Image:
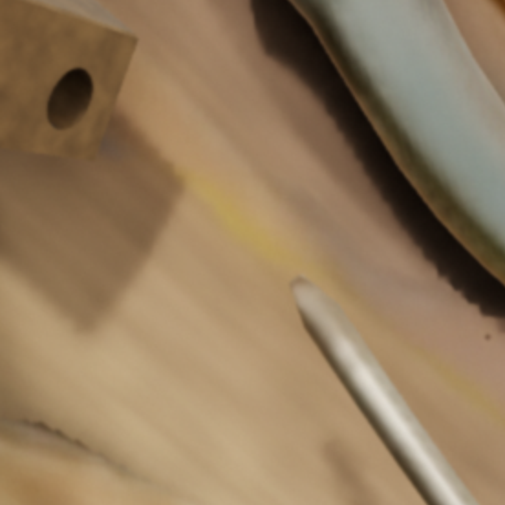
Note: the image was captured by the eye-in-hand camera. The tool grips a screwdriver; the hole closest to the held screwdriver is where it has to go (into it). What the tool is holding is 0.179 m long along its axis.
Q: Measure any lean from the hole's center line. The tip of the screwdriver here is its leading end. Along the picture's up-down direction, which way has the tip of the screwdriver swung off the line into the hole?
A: Upward

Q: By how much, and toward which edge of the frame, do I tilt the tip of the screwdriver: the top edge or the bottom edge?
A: 16° toward the bottom edge

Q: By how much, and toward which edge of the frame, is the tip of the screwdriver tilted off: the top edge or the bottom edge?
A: 16° toward the top edge

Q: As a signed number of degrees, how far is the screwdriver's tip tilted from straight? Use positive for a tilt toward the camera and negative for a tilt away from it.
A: -4°

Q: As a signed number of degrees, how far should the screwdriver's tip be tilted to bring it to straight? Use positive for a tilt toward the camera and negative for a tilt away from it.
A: +4°

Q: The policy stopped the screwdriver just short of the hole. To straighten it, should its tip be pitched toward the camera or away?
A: Its tip should be pitched toward the camera.

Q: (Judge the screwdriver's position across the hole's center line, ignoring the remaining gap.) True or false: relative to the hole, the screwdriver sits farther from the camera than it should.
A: False

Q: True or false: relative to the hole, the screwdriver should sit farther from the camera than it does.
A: True

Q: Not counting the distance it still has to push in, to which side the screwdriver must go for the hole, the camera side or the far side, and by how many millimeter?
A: To the far side, 2 mm.
